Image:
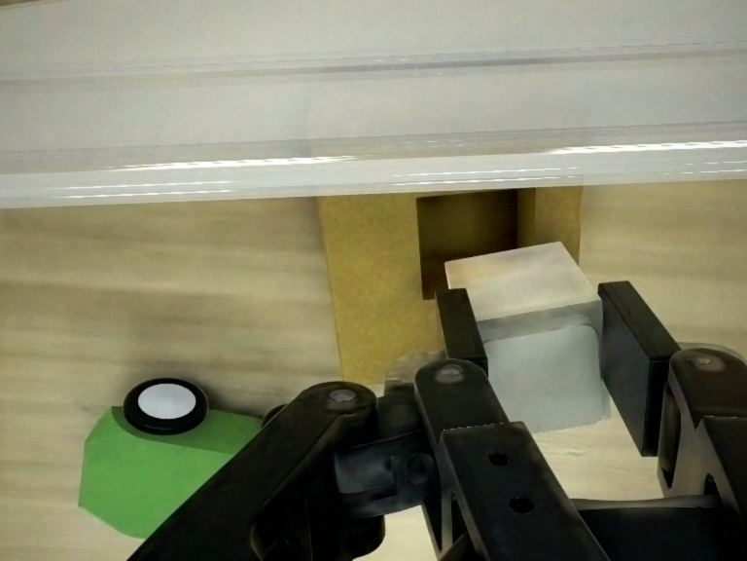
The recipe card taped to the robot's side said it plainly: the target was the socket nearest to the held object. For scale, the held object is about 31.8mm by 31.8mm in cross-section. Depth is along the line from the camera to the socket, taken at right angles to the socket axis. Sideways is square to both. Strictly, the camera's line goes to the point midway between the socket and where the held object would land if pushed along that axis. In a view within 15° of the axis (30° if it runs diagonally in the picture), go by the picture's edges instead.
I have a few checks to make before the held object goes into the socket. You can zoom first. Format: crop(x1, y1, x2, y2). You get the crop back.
crop(327, 50, 747, 470)
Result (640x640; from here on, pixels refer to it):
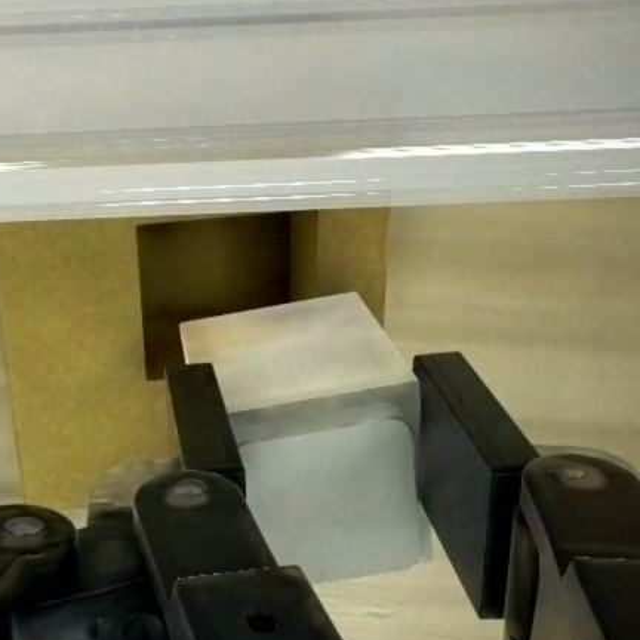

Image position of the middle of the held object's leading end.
(277, 386)

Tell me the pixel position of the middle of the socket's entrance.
(228, 298)

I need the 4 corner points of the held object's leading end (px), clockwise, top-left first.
(178, 322), (356, 290), (372, 446), (204, 474)

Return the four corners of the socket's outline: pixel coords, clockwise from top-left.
(135, 224), (318, 208), (315, 366), (146, 381)

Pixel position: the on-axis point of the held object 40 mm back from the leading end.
(323, 497)

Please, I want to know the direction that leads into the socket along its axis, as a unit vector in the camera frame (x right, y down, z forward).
[-0.01, -0.48, 0.88]

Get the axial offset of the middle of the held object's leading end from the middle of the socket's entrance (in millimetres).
11.6 mm

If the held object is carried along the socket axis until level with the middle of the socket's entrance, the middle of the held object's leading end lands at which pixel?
(266, 355)

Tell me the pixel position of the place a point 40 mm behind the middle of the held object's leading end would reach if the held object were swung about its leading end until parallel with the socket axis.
(325, 521)

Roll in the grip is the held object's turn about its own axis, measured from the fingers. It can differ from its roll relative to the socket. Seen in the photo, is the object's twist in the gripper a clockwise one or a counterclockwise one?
It's a counterclockwise twist.

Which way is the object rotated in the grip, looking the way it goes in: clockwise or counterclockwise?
counterclockwise

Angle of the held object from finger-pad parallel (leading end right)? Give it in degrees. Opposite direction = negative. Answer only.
-1

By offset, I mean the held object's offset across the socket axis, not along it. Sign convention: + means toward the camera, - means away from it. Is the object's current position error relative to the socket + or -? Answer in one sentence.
The error is -.

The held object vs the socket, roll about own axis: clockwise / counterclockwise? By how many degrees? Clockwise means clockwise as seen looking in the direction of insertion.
Counterclockwise, 6°

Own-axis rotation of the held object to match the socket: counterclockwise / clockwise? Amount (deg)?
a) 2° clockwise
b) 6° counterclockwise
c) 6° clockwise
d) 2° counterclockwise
c

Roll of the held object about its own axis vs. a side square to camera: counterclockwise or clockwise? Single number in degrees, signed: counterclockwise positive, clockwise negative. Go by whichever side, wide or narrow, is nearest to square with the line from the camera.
-13

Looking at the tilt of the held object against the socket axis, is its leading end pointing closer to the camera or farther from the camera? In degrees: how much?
Farther, 6°
